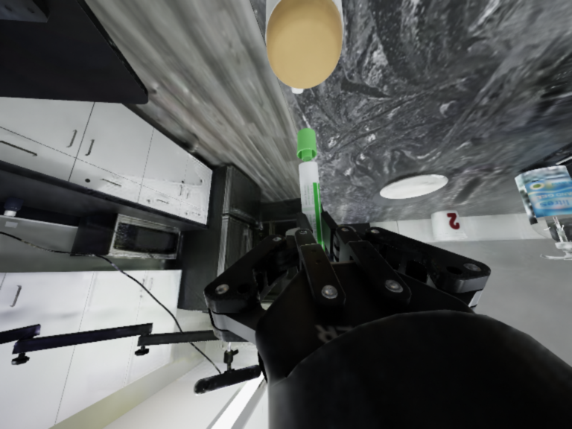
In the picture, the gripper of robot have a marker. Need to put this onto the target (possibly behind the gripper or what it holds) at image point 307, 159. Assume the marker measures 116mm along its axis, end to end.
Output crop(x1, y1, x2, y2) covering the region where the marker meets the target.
crop(250, 120, 350, 220)
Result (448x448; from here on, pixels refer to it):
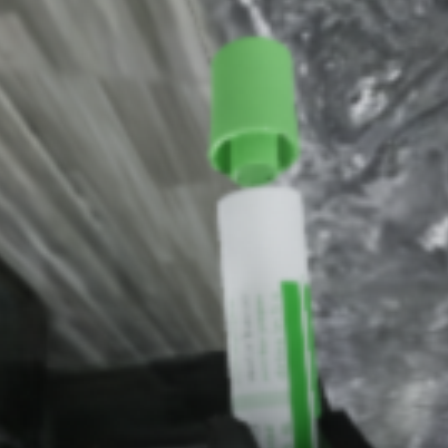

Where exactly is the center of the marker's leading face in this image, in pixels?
(259, 198)

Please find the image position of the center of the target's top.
(254, 176)

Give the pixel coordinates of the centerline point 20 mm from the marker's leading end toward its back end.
(266, 295)

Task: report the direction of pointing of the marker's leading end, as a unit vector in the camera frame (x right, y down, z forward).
[-0.07, -1.00, 0.06]

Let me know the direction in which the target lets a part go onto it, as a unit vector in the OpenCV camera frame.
[0.00, -0.96, 0.27]

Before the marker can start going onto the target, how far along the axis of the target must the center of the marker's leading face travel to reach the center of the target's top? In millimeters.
5 mm

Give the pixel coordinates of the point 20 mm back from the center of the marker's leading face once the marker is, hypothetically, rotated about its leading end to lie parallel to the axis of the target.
(262, 289)

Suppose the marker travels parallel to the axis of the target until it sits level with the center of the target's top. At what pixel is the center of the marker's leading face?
(258, 176)

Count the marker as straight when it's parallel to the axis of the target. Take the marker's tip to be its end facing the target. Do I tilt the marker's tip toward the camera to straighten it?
No.

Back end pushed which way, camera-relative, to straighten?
Toward the camera.

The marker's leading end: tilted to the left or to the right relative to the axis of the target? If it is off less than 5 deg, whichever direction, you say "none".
none

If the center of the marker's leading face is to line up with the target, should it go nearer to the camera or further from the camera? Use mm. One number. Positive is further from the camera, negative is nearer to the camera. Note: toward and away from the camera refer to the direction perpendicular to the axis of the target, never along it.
0
